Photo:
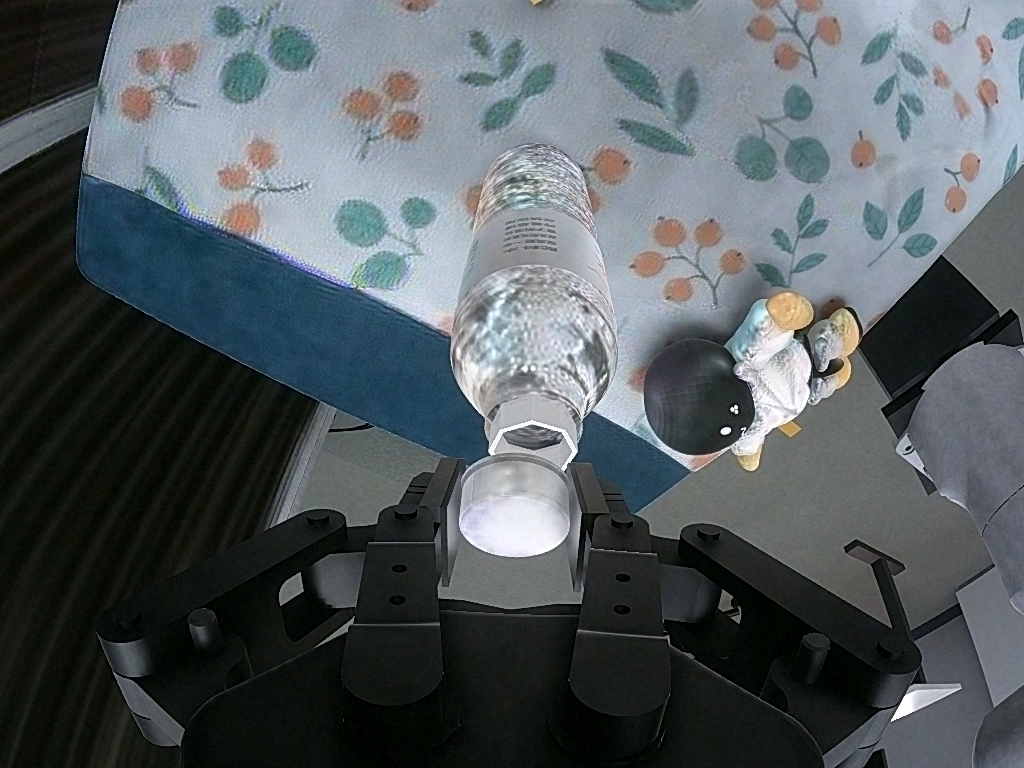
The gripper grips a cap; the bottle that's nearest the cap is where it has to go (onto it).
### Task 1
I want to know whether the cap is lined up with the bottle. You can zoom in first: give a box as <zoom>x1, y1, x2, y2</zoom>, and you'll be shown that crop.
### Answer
<zoom>410, 370, 630, 590</zoom>
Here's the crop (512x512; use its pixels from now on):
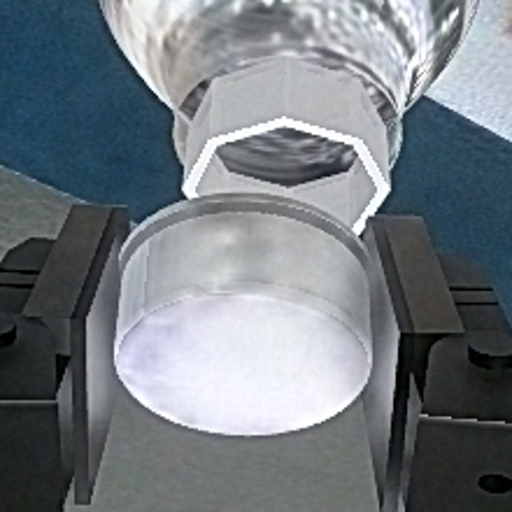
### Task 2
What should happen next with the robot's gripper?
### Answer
Move the cap 4.7 mm right and 4.8 mm towards the camera. Then push it straight on.
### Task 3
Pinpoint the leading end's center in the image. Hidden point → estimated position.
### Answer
(245, 278)
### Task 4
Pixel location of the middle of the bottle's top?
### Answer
(286, 190)
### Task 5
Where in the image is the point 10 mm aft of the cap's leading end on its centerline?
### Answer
(242, 344)
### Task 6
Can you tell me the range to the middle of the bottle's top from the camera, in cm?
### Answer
15.4 cm
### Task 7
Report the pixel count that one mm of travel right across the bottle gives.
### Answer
8.0
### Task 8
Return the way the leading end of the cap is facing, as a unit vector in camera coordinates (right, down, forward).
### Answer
[0.03, -0.64, 0.77]
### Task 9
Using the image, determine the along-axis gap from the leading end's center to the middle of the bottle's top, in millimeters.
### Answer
10.2 mm
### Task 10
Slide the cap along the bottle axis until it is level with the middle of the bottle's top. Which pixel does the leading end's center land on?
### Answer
(248, 214)
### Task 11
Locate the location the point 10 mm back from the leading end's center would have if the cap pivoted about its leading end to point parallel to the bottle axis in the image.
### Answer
(242, 345)
